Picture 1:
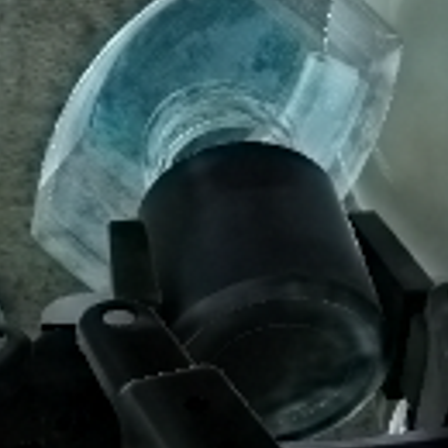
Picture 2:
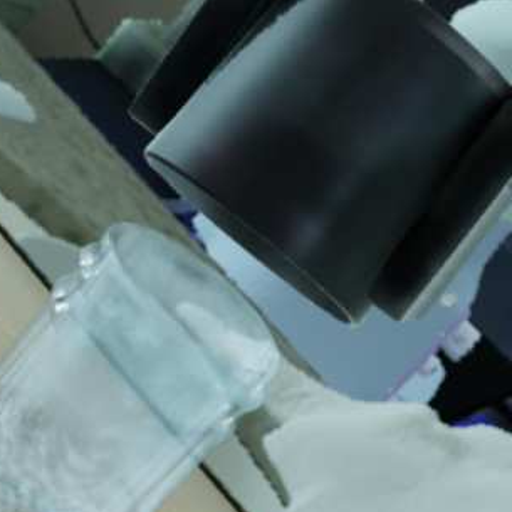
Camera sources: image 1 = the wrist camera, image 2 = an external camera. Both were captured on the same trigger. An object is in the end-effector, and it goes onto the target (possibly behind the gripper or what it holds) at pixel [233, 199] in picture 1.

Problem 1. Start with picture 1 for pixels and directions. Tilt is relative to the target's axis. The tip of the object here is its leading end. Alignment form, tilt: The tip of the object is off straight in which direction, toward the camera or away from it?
The tip is off straight by 21° toward the camera.
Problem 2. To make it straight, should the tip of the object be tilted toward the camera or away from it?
The tip should be tilted 21° away from the camera.
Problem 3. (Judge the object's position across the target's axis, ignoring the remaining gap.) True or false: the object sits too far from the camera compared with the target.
True
